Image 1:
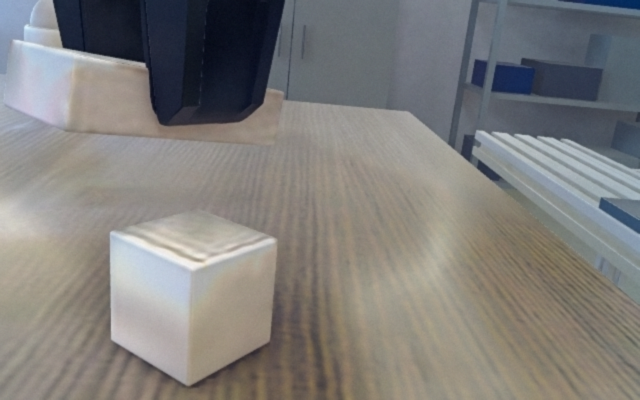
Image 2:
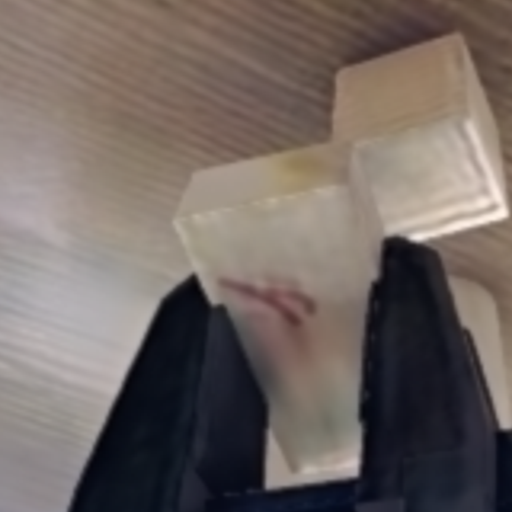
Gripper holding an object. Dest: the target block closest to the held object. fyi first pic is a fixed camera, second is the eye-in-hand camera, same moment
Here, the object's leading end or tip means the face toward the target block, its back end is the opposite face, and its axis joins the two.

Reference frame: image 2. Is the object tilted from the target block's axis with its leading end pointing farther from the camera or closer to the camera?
Farther

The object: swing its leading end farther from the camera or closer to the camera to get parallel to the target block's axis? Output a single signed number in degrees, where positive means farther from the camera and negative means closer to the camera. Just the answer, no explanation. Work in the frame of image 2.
-8

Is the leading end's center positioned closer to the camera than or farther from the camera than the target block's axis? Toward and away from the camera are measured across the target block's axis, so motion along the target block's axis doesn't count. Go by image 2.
Farther

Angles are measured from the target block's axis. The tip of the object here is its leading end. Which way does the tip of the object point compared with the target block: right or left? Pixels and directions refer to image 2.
Right

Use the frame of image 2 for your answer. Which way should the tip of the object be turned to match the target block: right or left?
Left

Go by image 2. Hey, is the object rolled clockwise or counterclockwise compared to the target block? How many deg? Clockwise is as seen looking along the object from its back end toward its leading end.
5 deg clockwise

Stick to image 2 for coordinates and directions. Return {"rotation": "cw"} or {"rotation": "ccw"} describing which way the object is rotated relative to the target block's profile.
{"rotation": "cw"}
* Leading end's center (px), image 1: (151, 128)
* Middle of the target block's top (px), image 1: (196, 234)
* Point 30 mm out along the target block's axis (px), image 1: (201, 109)
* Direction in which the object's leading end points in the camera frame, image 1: [-0.20, 0.96, 0.19]
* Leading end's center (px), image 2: (324, 288)
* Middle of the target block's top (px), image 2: (421, 187)
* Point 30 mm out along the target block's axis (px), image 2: (425, 304)
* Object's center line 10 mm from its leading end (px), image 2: (318, 325)
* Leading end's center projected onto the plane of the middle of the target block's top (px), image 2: (331, 205)
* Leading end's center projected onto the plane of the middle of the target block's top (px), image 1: (150, 212)

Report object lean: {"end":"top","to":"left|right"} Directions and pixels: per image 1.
{"end":"top","to":"right"}

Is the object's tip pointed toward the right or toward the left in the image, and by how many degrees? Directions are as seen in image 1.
Toward the left, 7°

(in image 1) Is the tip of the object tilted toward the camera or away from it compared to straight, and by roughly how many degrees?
Toward the camera, 5°
